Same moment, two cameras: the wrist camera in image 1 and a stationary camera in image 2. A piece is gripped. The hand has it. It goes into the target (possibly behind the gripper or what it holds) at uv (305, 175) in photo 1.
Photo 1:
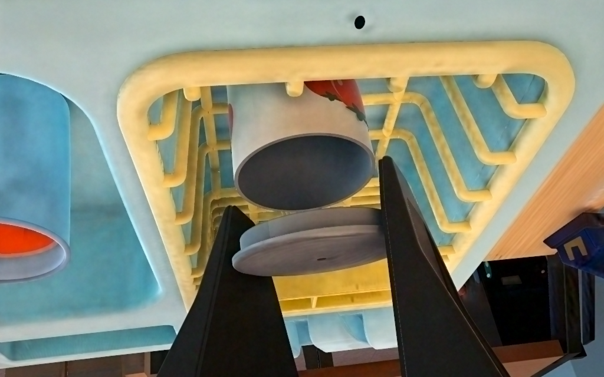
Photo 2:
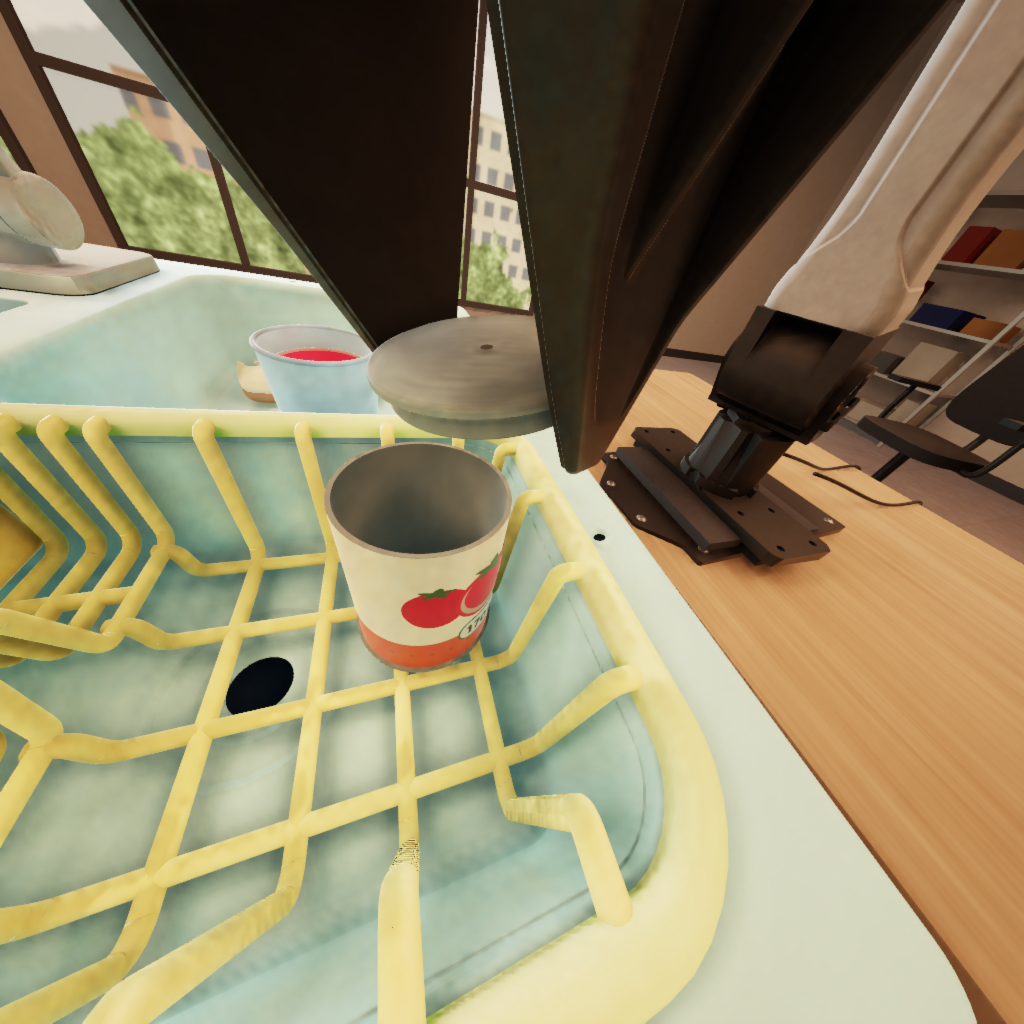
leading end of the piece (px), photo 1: [317, 231]
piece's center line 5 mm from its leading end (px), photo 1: [320, 249]
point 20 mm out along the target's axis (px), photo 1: [314, 232]
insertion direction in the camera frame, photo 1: [-0.13, -0.84, 0.53]
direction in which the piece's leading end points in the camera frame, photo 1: [-0.13, -0.94, 0.33]
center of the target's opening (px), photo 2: [424, 489]
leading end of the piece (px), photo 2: [490, 384]
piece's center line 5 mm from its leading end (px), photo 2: [488, 360]
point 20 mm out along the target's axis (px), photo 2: [425, 415]
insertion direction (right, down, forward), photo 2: [-0.18, 0.73, 0.66]
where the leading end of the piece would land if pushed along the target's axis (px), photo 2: [476, 484]
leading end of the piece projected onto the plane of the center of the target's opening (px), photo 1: [304, 150]
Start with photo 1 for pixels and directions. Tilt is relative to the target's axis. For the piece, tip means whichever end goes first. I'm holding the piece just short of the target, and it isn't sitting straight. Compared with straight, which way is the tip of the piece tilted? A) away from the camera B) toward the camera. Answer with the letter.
B
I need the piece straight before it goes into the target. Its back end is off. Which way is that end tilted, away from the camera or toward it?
Away from the camera.
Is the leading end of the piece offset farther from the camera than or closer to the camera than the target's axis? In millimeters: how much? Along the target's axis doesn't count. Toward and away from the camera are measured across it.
closer, 13.6 mm
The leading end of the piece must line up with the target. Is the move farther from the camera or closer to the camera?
farther
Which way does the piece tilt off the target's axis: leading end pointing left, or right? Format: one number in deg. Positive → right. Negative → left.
1
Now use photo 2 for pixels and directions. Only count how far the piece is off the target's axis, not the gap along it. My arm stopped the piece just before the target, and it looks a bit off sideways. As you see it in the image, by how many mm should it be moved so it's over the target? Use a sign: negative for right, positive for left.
+13.0 mm
